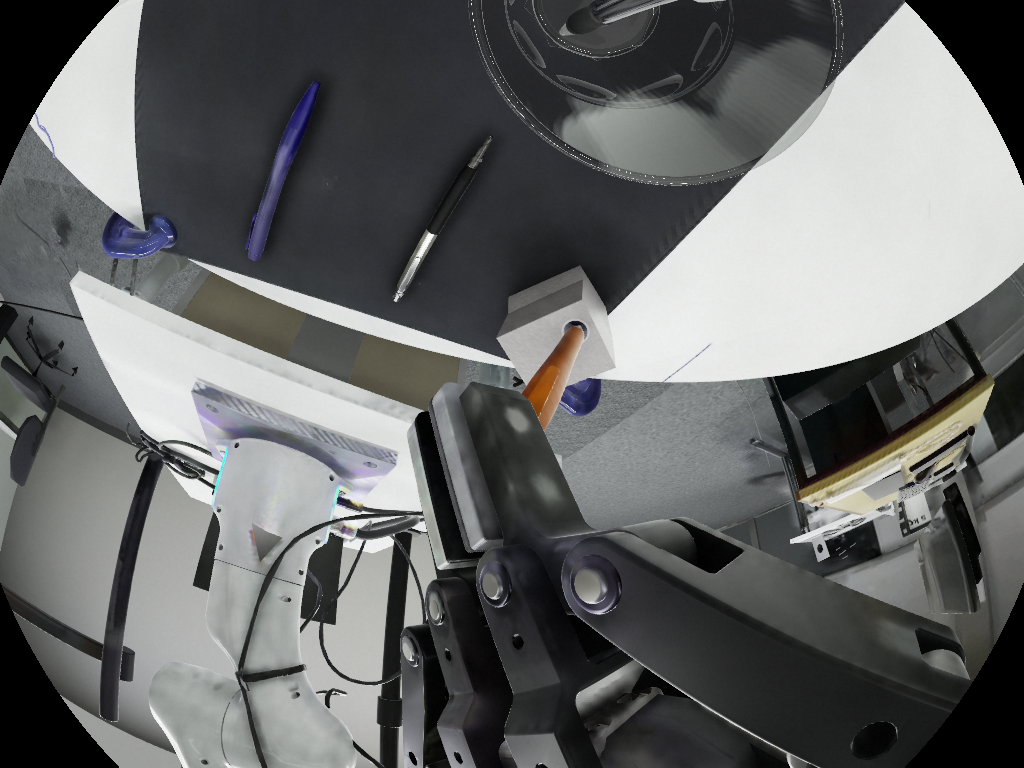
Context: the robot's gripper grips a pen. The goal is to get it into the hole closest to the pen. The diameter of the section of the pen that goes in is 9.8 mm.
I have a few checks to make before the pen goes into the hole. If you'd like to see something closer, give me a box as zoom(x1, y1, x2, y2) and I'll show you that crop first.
zoom(530, 270, 630, 370)
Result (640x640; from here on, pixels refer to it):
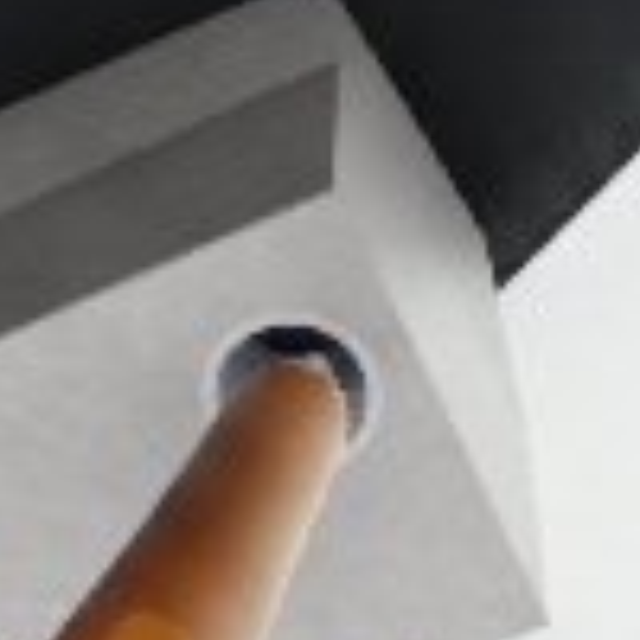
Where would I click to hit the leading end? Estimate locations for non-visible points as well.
(316, 368)
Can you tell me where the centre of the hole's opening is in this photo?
(291, 395)
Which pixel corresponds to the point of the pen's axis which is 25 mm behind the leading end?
(273, 447)
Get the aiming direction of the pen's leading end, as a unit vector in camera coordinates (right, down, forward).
[0.30, -0.38, 0.88]
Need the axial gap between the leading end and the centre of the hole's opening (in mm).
2
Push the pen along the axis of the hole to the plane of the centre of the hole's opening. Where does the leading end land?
(316, 358)
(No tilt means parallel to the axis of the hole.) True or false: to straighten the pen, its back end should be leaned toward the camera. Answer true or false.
false
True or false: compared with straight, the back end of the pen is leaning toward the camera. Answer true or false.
true
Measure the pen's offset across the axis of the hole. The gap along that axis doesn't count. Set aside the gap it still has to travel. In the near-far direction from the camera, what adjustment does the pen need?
Move it farther from the camera.
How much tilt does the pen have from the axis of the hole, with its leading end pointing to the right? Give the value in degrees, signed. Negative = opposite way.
7
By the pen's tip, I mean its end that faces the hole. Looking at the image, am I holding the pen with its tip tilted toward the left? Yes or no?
No
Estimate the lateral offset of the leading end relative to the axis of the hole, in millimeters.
4
